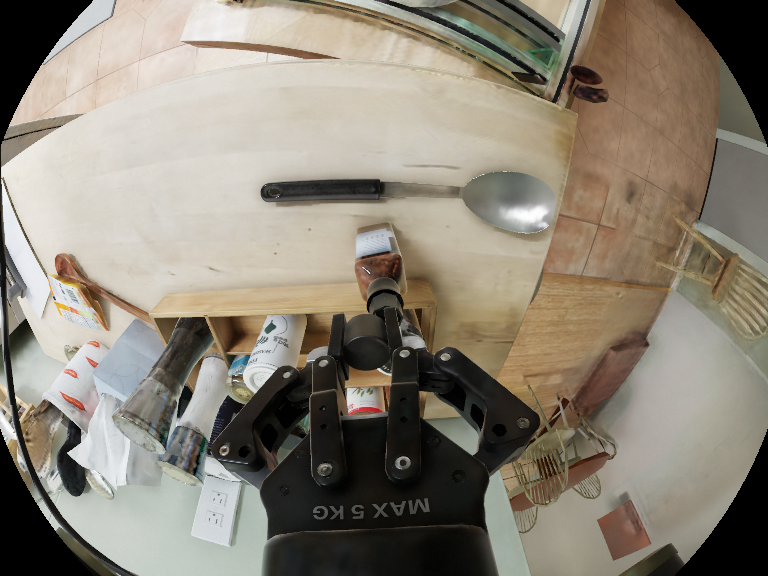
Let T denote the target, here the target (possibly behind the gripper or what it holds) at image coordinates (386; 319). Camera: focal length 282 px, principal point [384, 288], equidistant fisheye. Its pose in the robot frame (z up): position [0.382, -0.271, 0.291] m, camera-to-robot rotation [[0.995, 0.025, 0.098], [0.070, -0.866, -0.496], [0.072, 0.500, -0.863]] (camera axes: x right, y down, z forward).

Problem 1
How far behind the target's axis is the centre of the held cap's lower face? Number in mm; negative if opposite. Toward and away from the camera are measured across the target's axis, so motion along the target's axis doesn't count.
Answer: -2.9

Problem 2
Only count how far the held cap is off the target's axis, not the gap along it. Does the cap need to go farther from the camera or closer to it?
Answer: Farther from the camera, by 2.9 mm.

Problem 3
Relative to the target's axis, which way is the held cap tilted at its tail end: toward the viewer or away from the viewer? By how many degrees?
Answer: 0 deg

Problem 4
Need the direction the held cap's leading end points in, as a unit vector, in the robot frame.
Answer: [-0.01, 0.00, -1.00]

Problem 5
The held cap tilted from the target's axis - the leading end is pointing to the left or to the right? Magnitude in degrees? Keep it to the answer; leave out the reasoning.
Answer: 0 deg

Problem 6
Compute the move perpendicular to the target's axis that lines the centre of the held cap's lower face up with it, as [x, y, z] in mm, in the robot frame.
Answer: [13.6, -1.2, 0.0]

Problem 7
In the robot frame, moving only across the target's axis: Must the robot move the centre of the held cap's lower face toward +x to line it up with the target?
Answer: Yes

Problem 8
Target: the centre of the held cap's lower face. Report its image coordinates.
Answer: [366, 331]

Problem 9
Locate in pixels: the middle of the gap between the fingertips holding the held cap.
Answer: [366, 323]

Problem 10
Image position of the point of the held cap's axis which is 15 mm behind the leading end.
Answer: [366, 348]

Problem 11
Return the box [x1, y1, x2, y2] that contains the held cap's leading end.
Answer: [344, 313, 387, 347]

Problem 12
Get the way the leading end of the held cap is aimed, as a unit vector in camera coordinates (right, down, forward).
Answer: [-0.08, -0.50, 0.86]

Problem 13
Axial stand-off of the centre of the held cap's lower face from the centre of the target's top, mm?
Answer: 14.2 mm

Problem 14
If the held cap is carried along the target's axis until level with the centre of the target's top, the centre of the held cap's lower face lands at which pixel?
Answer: [365, 317]
